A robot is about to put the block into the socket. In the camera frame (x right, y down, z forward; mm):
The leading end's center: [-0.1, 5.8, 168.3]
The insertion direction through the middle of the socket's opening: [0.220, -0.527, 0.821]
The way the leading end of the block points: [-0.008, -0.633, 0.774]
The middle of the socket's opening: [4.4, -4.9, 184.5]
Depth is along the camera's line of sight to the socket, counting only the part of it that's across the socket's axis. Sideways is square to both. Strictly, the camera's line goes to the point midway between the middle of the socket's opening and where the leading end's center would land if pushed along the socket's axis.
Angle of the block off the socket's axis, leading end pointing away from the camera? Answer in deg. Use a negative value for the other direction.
-2
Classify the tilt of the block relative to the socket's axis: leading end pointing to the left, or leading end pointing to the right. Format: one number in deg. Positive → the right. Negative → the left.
-15
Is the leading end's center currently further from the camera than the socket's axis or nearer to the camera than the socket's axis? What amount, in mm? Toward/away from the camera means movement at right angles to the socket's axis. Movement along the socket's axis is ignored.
0.3 mm further
